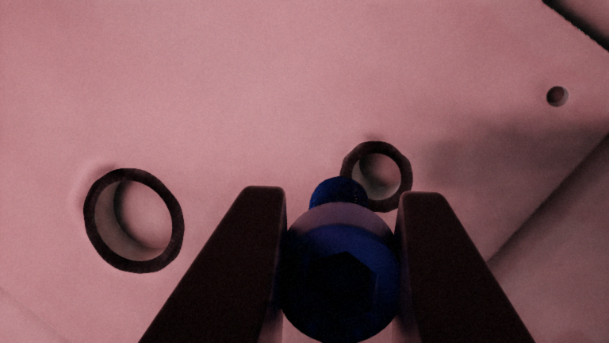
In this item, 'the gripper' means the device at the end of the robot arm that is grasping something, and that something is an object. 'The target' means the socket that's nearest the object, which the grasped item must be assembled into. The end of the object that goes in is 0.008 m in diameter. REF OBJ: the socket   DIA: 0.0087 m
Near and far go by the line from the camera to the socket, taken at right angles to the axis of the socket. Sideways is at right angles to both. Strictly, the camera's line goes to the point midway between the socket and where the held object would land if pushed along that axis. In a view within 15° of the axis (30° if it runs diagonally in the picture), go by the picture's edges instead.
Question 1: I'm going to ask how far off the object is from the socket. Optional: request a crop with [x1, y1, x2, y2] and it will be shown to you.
[230, 50, 460, 280]
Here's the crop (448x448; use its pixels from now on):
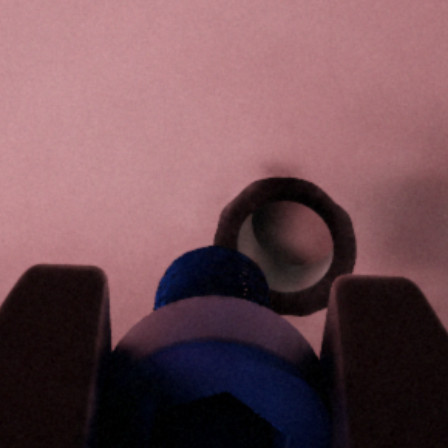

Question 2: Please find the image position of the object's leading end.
x=213, y=298

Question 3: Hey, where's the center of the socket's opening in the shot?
x=284, y=248

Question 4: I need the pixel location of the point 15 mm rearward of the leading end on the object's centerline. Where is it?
x=213, y=371

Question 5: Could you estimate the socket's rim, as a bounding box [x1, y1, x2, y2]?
[237, 201, 332, 294]

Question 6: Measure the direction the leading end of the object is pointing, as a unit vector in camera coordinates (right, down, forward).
[0.05, -0.24, 0.97]

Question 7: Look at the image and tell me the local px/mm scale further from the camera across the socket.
10.6

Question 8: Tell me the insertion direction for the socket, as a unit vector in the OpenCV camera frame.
[0.22, -0.25, 0.94]

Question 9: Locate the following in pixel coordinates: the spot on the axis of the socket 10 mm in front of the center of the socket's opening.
x=270, y=278

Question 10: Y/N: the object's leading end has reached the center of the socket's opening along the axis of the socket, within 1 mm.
no

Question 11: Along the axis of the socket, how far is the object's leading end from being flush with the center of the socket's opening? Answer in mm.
26.4 mm

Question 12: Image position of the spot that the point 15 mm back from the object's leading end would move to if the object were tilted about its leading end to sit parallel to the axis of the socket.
x=170, y=372

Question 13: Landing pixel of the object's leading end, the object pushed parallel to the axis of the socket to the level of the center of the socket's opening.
x=262, y=213

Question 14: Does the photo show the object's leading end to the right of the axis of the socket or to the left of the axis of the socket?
left

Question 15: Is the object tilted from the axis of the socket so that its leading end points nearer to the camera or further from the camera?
further

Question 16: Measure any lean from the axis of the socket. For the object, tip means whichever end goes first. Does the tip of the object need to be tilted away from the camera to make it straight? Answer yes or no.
no

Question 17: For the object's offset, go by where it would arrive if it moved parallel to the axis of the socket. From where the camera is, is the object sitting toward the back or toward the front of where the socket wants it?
front

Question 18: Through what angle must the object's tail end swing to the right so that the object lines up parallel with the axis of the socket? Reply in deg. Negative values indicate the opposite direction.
-8.5
